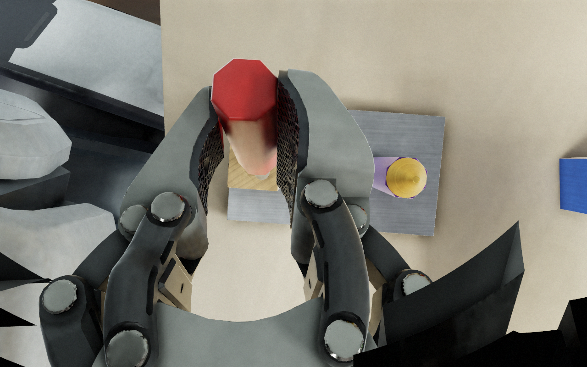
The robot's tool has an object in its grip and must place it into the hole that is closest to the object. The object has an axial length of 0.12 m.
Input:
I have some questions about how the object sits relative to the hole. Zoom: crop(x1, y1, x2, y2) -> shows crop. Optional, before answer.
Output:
crop(210, 120, 310, 220)
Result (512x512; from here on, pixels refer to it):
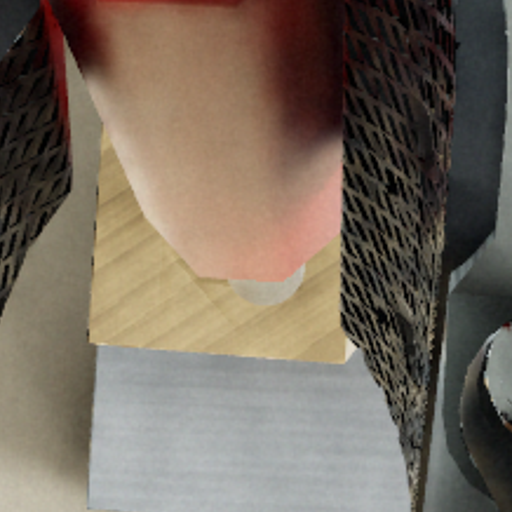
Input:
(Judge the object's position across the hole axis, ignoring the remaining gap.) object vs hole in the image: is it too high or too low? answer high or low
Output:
low
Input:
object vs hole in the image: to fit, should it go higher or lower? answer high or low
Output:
high
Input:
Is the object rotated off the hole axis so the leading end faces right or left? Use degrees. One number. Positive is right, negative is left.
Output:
-4
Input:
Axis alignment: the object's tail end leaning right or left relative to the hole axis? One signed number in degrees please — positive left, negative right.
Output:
-4
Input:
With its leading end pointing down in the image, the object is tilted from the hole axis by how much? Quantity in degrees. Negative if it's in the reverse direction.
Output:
13
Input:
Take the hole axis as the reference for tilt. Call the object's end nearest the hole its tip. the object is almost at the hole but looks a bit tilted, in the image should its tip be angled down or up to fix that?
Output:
its tip should be angled up.
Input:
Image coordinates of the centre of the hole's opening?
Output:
(224, 224)
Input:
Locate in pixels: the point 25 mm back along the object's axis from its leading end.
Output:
(255, 219)
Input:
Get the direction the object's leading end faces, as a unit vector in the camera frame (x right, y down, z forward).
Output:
[-0.04, 0.16, 0.99]
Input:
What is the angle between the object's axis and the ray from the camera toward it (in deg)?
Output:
11
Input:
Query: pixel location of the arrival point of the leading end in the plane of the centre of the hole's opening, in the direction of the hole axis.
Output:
(276, 264)
